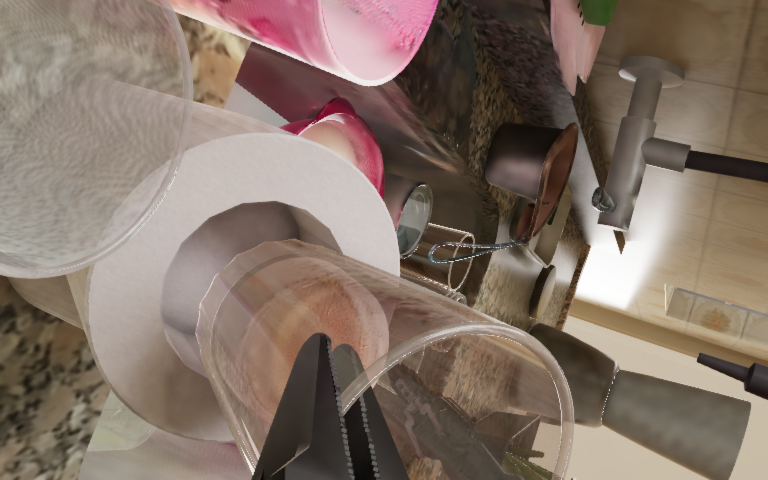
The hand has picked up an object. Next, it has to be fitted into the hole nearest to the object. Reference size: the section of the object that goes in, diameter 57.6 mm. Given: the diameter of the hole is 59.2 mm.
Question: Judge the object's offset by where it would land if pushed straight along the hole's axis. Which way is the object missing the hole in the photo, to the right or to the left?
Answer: It's missing it to the right.
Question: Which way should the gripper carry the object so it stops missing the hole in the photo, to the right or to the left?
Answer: It should carry it to the left.
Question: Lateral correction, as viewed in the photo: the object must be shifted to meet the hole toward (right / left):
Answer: Left
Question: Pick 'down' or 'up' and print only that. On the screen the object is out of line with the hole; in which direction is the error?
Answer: down
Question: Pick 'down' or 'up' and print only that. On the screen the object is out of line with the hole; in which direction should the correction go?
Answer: up
